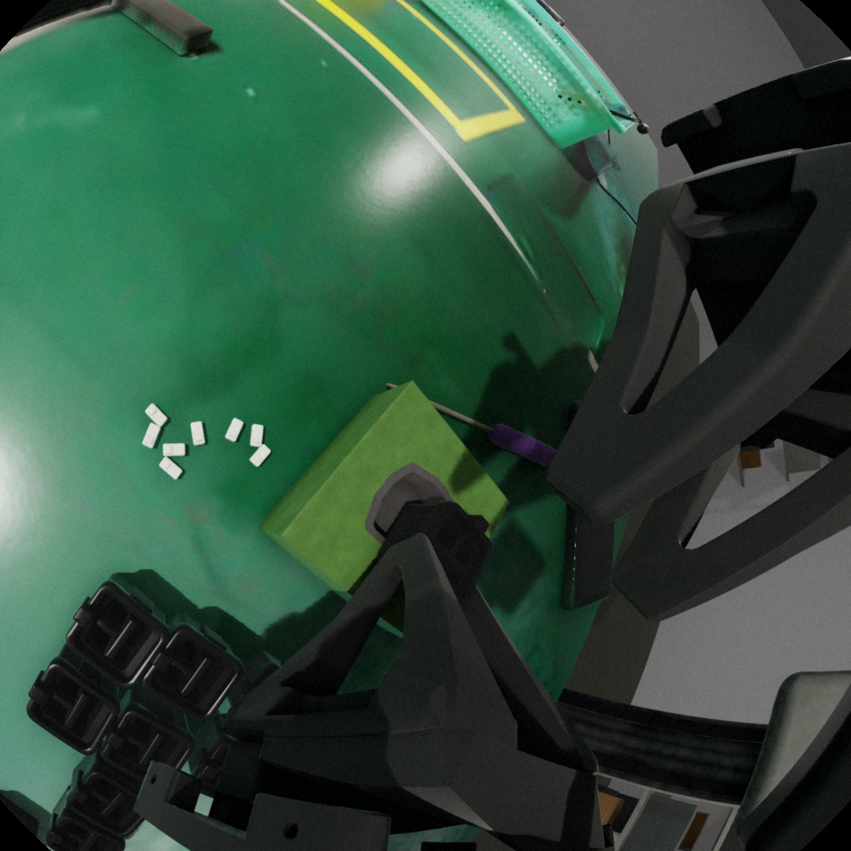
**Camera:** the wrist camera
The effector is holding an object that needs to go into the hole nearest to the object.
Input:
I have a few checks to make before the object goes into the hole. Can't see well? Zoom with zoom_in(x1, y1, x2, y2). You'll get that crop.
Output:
zoom_in(300, 450, 550, 700)
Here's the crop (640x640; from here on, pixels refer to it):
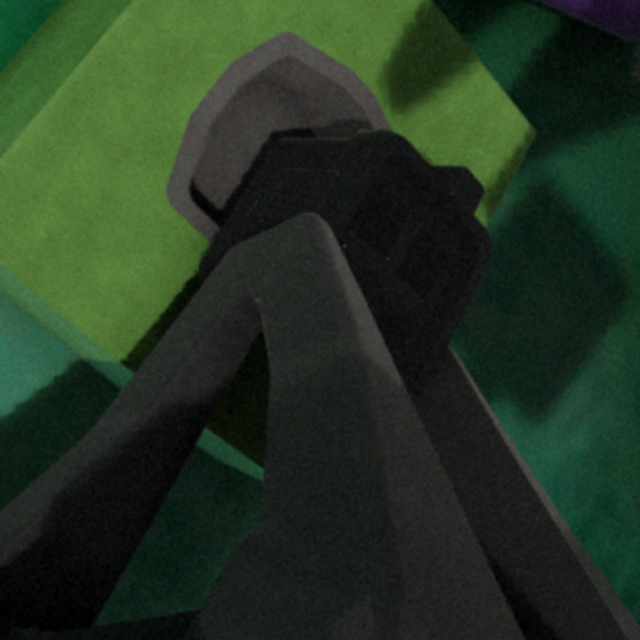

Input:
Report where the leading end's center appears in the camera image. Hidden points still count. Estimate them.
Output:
(292, 252)

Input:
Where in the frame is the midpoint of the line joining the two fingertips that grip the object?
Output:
(347, 302)

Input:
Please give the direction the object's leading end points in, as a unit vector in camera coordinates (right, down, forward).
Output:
[-0.66, 0.14, 0.73]

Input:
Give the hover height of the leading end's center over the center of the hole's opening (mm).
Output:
1.8

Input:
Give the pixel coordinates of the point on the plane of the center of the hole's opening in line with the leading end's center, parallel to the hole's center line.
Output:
(285, 251)

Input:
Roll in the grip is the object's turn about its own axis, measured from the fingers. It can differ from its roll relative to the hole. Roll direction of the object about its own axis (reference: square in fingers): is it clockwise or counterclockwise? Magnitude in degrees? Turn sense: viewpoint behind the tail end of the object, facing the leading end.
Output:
2 degrees counterclockwise

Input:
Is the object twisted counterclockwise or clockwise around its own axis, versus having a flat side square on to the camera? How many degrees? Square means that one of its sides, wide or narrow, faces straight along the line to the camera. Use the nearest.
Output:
28 degrees clockwise

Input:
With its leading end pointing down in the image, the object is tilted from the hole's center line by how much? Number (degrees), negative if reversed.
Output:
1

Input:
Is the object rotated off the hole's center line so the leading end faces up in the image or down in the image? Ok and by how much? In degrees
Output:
1 degree down

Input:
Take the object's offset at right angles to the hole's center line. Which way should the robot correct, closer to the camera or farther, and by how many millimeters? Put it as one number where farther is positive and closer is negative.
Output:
+0.8 mm

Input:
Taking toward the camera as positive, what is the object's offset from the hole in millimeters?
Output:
0.8 mm

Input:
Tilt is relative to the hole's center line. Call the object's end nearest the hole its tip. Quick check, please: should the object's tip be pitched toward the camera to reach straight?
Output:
No

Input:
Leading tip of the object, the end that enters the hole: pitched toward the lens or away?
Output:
Toward the lens

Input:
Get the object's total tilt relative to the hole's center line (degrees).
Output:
4
